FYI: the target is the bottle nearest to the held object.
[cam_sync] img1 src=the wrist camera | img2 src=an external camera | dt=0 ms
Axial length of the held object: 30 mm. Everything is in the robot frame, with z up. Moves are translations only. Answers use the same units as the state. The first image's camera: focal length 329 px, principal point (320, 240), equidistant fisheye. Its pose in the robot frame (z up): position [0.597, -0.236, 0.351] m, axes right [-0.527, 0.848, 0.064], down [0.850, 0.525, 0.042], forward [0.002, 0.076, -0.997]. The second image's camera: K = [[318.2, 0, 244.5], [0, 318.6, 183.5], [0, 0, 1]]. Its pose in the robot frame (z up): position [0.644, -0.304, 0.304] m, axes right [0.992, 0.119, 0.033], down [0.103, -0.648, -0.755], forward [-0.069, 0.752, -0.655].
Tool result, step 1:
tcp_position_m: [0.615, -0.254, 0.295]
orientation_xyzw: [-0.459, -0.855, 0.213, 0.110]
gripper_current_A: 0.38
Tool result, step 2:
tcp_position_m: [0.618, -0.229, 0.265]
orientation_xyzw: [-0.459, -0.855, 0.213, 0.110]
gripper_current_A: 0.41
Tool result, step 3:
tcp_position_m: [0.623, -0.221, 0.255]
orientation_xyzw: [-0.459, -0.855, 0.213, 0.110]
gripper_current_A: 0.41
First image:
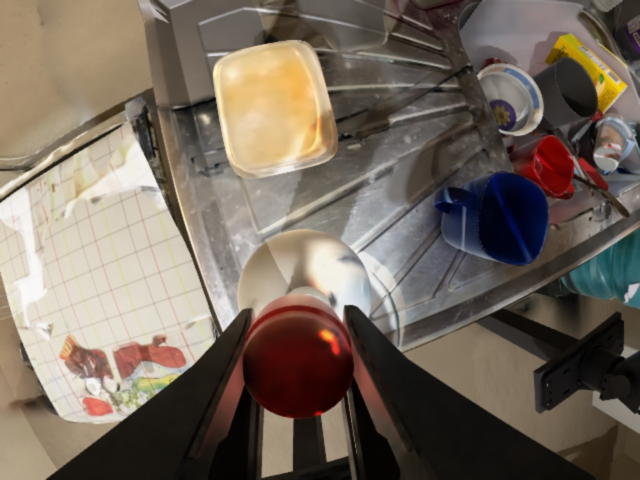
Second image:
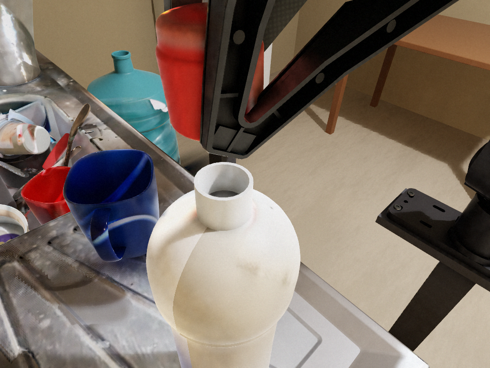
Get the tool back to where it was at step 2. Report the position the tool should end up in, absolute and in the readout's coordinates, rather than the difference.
[0.618, -0.229, 0.265]
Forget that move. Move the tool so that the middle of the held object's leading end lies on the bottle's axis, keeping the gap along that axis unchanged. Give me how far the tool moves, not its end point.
[0.001, 0.005, 0.000]
